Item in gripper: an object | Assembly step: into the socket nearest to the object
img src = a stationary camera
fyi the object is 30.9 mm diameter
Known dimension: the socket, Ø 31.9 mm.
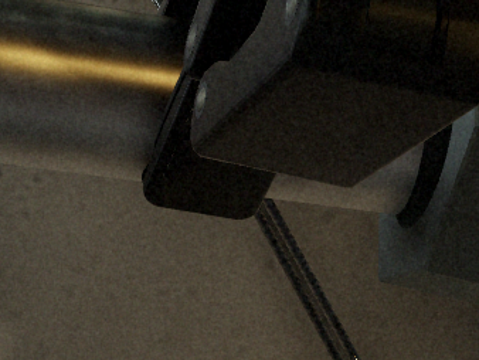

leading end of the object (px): (405, 135)
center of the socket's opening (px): (423, 148)
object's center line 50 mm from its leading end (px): (147, 98)
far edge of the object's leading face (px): (387, 130)
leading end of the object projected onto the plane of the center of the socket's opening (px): (423, 140)
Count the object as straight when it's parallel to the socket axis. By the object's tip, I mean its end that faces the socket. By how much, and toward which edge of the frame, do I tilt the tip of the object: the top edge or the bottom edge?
6° toward the bottom edge
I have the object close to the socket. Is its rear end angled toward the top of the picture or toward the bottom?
Bottom
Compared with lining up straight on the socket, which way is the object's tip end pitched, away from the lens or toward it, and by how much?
Toward the lens, 2°
